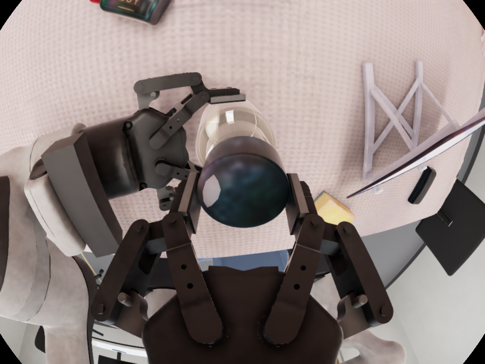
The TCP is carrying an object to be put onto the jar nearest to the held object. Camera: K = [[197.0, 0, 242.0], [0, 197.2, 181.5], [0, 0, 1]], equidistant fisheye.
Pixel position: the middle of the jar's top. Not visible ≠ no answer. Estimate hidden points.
(241, 164)
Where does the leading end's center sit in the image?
(243, 173)
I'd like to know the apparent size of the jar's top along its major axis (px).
71 px
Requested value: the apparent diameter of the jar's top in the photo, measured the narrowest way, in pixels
62 px
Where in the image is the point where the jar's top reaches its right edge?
(275, 155)
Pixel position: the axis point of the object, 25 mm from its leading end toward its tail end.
(243, 193)
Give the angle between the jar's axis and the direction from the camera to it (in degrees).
29°
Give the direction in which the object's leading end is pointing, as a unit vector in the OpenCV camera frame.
[0.01, -0.56, 0.83]
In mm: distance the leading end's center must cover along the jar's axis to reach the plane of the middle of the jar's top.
8.3 mm
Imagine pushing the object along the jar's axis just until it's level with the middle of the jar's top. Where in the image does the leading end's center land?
(242, 167)
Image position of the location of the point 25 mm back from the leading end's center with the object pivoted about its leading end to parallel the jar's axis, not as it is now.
(248, 193)
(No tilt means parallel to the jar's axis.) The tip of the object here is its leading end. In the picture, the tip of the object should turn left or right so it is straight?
left
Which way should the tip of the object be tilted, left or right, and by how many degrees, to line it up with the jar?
Left, 8 degrees
